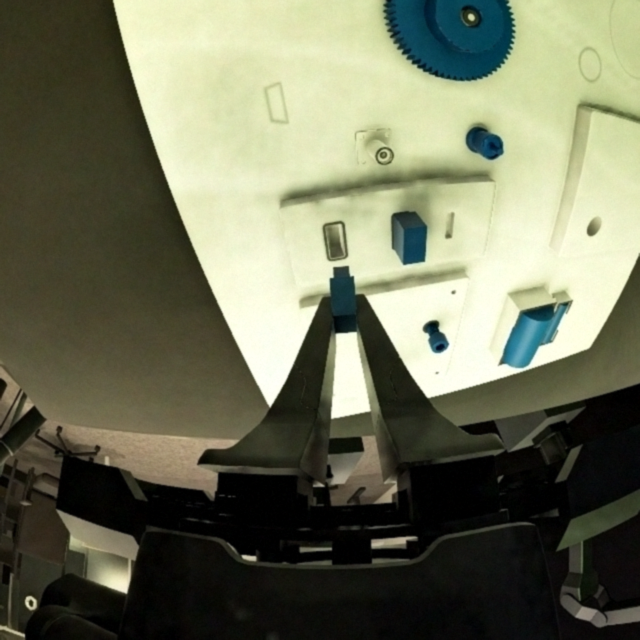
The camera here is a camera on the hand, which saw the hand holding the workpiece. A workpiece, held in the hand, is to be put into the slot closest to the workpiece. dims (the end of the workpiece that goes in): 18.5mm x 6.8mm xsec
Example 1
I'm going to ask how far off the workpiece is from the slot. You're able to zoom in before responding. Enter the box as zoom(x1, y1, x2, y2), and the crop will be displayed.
zoom(260, 200, 410, 350)
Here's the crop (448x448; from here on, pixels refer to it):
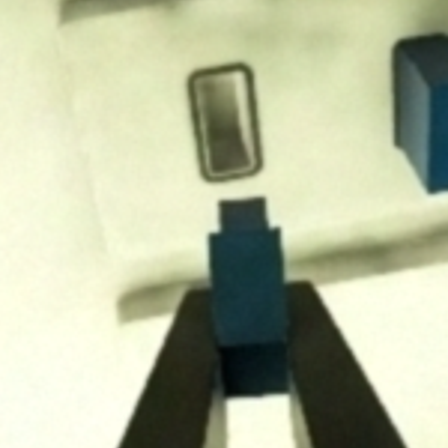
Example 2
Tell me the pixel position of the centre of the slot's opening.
(226, 125)
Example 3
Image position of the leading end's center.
(247, 249)
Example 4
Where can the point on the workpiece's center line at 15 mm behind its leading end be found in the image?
(252, 316)
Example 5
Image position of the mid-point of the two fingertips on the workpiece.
(244, 307)
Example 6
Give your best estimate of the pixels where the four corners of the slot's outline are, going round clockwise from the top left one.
(197, 80), (242, 72), (253, 167), (211, 175)
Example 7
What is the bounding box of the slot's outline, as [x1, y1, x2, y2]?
[197, 72, 253, 175]
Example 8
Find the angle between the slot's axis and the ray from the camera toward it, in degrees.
32 degrees
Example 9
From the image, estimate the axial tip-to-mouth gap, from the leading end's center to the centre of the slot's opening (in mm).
32 mm
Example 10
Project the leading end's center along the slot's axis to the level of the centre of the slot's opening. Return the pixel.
(214, 138)
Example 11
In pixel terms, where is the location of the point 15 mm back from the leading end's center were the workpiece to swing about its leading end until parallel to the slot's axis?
(267, 315)
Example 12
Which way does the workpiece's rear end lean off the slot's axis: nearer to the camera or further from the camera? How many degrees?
Nearer, 2 degrees
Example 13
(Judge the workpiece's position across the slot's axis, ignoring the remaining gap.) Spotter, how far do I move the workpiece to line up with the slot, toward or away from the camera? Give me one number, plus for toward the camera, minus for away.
+2 mm
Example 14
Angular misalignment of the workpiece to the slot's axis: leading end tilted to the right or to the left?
Right
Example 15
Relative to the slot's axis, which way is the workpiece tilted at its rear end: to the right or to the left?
Left
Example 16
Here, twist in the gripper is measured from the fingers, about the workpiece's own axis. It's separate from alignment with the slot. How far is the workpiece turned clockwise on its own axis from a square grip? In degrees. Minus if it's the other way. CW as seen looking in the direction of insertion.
-1
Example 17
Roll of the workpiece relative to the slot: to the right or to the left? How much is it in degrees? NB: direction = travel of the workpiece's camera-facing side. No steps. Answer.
0 degrees
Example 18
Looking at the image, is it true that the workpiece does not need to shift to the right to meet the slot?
No
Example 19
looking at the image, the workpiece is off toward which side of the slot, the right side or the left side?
the left side
